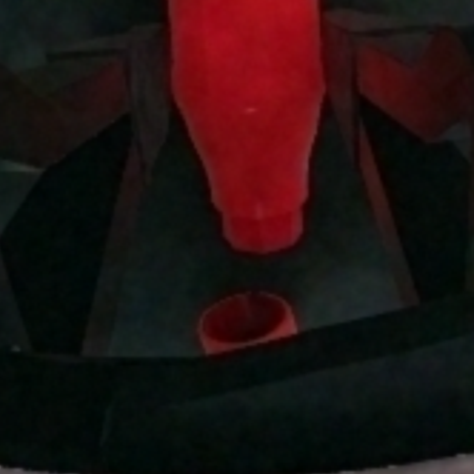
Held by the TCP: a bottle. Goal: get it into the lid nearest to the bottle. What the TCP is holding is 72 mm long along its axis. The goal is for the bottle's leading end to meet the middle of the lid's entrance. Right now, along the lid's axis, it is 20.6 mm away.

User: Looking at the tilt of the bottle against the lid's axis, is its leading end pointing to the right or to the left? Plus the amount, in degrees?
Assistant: 7.9° left

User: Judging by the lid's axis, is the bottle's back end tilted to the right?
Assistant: yes
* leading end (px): x=263, y=233
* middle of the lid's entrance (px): x=243, y=317
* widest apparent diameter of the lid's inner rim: 80 px
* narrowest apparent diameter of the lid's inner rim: 44 px
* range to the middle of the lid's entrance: 16.3 cm
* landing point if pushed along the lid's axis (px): x=284, y=309
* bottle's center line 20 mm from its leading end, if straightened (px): x=241, y=149
